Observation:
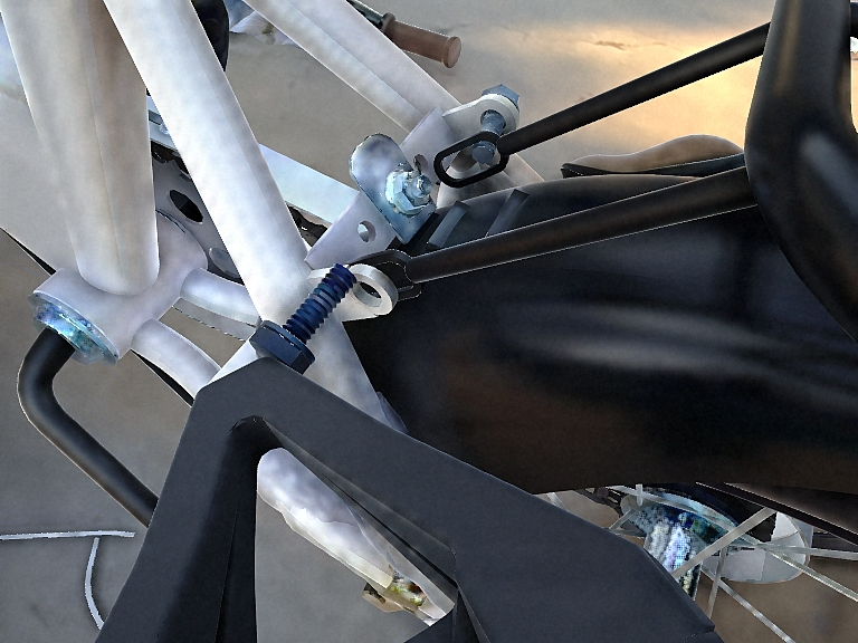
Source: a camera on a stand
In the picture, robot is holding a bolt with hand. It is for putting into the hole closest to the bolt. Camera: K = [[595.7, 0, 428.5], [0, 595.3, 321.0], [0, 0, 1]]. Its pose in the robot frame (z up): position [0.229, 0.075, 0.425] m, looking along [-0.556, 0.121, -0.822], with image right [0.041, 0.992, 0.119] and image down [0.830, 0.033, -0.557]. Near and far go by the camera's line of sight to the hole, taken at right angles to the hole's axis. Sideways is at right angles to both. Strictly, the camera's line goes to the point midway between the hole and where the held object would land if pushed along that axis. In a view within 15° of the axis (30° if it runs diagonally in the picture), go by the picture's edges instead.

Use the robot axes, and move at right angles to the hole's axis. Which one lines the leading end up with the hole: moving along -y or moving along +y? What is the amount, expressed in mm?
+y, 3.1 mm
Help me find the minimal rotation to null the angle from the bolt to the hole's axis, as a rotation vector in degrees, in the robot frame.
[-6, -11, 7]
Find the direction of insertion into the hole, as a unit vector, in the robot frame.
[-0.88, 0.48, -0.02]
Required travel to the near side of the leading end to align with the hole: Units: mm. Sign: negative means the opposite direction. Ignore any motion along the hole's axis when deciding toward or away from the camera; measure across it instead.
-5.5
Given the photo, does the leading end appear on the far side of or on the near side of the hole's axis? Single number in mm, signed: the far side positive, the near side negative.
-5.5
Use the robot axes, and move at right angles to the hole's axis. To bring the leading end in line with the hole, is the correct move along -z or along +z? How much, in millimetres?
-z, 7.3 mm
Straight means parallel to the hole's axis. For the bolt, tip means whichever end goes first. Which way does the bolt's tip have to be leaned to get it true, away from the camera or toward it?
Away
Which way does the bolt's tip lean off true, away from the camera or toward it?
Toward
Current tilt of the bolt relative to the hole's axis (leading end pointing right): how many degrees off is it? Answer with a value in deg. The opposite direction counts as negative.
+2
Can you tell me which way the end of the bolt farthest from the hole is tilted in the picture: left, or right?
Left
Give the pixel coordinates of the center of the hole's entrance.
(366, 294)
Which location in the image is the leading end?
(345, 273)
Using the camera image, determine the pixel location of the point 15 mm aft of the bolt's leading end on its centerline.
(296, 332)
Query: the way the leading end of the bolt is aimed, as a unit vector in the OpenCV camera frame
[0.55, -0.76, 0.35]
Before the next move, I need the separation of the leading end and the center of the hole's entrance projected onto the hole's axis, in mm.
2.6 mm
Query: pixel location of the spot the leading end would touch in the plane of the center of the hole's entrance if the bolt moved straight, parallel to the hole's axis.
(352, 264)
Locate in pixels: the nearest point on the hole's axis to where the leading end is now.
(360, 303)
